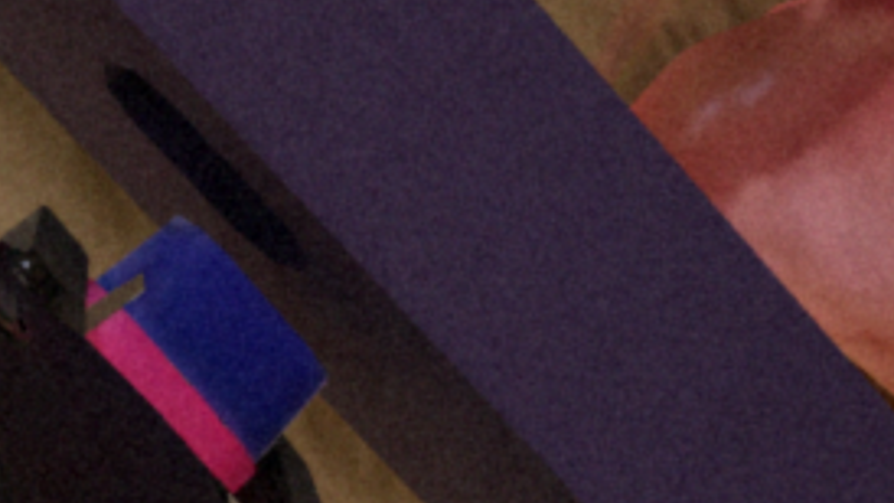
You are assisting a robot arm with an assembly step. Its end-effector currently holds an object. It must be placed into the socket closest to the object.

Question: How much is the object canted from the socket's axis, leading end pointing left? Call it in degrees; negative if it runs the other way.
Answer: -2.4
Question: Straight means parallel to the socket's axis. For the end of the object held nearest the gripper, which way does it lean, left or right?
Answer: left
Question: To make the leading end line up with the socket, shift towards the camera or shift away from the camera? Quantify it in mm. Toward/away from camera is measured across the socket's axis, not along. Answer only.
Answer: Towards, 0.2 mm
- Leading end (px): (251, 300)
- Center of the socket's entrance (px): (204, 169)
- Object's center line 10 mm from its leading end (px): (180, 367)
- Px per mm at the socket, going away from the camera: 2.4
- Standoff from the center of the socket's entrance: 6.3 mm
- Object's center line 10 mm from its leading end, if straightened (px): (183, 370)
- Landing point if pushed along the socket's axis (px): (293, 256)
